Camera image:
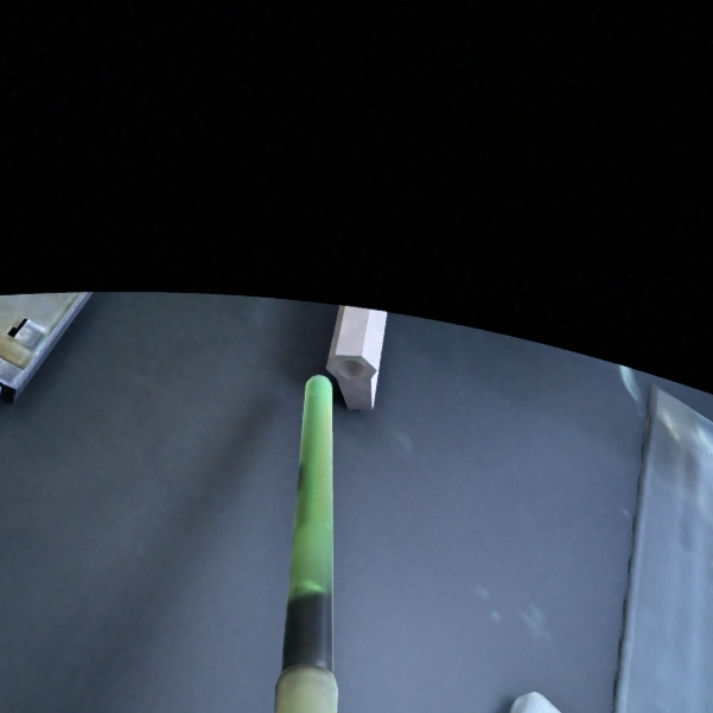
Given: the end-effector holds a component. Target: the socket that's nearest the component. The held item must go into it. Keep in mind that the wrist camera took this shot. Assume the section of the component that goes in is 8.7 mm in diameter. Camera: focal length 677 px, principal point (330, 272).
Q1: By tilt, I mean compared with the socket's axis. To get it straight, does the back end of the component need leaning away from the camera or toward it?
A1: Away from the camera
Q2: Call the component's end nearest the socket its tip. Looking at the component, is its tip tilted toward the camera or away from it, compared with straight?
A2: away
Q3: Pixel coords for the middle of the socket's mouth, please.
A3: (351, 369)
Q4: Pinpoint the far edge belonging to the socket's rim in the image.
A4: (349, 378)
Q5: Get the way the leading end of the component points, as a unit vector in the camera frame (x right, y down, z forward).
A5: [0.01, -0.47, 0.88]
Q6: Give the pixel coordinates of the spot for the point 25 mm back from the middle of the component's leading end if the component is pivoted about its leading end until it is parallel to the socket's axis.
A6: (303, 454)
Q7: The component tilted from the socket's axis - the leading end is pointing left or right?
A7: Left
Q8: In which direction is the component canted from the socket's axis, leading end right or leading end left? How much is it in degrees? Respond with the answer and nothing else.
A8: 7° left
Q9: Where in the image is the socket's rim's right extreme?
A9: (366, 373)
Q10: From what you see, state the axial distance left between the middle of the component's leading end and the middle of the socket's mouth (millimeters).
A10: 7.5
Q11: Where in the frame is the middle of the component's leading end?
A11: (319, 383)
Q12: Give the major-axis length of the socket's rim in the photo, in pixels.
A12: 30
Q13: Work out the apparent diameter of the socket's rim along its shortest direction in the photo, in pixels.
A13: 18
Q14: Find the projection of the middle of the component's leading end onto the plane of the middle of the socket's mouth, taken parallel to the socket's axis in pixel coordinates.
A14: (323, 363)
